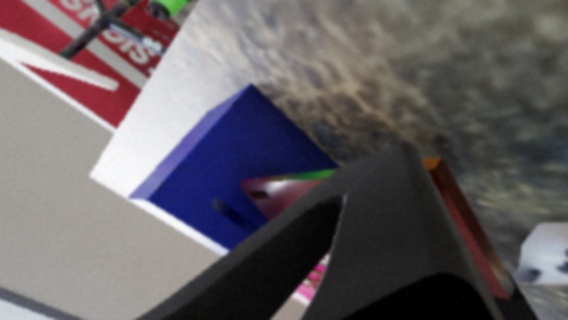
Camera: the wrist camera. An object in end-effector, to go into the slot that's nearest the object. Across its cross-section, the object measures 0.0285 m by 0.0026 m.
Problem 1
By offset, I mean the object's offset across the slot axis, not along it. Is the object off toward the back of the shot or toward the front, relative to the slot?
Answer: Toward the back
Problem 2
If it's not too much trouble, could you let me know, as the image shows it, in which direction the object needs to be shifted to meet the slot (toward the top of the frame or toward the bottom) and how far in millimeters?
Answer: Toward the bottom of the frame, 5.0 mm
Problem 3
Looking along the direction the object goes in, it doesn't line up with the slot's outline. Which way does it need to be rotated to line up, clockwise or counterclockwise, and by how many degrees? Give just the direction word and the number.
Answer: counterclockwise 13
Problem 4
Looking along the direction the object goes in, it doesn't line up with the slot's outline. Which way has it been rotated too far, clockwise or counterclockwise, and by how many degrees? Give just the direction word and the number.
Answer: clockwise 13
